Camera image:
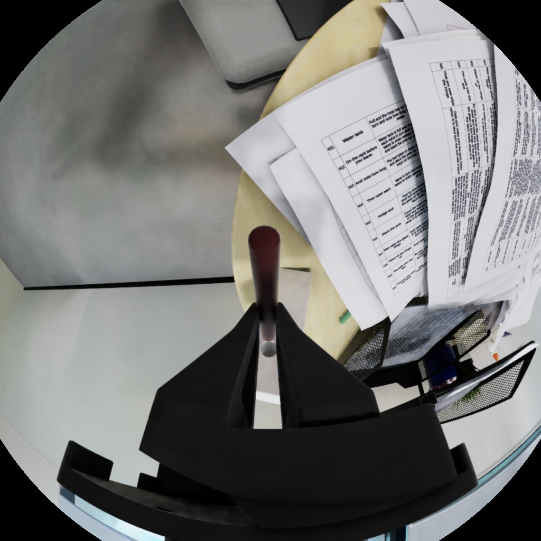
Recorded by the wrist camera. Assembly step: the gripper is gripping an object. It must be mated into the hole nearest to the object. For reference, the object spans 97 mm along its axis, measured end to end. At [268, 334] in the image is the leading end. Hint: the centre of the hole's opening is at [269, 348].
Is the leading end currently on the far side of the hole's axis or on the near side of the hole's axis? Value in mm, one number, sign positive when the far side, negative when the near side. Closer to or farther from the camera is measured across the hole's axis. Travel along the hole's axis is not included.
4.3
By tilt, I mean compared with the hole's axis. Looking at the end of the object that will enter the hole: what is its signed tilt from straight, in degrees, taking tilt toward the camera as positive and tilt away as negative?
-9°
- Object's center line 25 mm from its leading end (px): [267, 321]
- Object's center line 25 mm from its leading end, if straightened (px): [266, 315]
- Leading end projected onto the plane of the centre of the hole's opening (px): [269, 343]
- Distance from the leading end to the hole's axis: 4.3 mm
